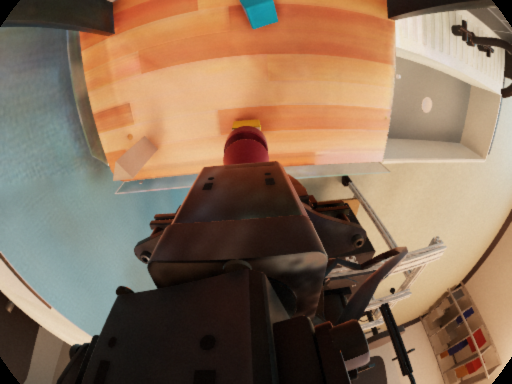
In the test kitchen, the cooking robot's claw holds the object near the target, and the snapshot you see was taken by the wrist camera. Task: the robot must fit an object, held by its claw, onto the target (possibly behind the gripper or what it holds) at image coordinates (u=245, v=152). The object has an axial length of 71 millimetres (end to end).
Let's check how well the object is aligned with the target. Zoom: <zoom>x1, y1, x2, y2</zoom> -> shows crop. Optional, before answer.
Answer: <zoom>200, 100, 300, 200</zoom>
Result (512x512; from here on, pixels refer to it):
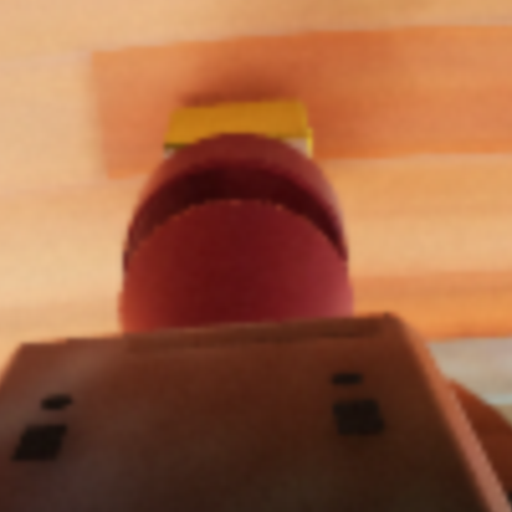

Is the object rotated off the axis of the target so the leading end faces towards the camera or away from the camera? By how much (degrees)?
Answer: Away, 2 degrees

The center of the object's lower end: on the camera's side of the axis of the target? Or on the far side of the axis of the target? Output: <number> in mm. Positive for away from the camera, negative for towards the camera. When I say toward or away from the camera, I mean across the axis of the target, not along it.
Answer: 0
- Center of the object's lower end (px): x=236, y=310
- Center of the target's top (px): x=235, y=269
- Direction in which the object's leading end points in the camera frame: [-0.05, -0.53, 0.85]
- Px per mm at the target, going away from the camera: 5.1
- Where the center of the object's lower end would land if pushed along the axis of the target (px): x=236, y=270
